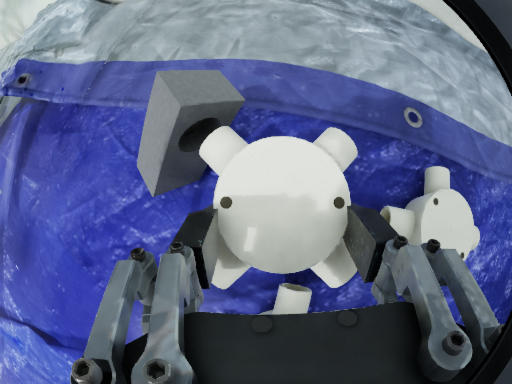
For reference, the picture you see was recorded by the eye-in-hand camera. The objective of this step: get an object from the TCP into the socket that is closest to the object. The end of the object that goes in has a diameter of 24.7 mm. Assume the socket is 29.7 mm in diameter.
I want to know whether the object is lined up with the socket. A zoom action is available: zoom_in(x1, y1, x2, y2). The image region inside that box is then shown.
zoom_in(90, 80, 330, 320)
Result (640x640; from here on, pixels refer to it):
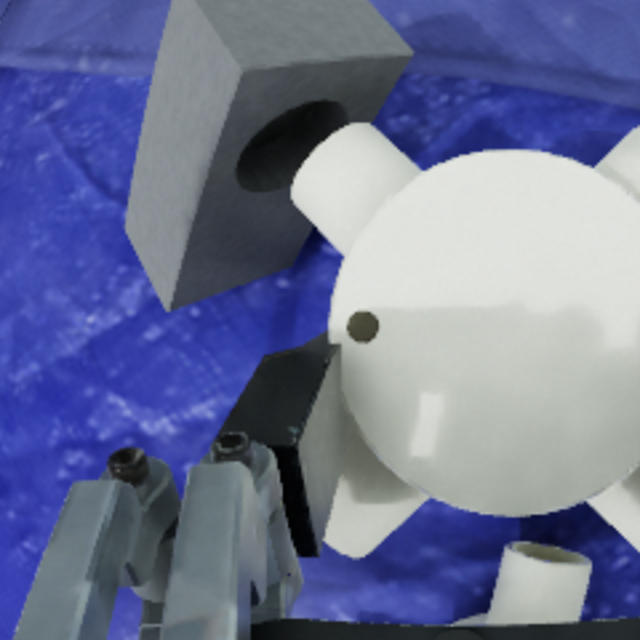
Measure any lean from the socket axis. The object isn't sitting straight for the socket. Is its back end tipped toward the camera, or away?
Away
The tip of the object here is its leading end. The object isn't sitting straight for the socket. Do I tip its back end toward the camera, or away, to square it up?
Toward
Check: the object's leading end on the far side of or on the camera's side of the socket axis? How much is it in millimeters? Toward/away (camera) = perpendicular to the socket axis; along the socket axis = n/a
1.5 mm to the far side
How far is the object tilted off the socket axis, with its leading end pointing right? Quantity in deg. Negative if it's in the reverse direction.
-9
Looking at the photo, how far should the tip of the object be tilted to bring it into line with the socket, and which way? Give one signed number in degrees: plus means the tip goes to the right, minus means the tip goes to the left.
9°
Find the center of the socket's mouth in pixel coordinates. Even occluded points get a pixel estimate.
(294, 148)
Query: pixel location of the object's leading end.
(332, 163)
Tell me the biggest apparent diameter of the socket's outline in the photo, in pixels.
131
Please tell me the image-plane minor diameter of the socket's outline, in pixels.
65
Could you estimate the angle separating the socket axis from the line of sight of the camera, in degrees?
60
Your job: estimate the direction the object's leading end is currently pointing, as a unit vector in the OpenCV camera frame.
[-0.70, -0.70, 0.12]
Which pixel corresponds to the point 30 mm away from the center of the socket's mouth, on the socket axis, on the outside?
(364, 250)
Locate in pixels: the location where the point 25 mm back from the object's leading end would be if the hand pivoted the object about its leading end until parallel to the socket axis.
(393, 249)
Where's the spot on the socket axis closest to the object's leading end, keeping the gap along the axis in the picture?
(311, 174)
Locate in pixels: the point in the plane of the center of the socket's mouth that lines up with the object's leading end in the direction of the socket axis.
(314, 138)
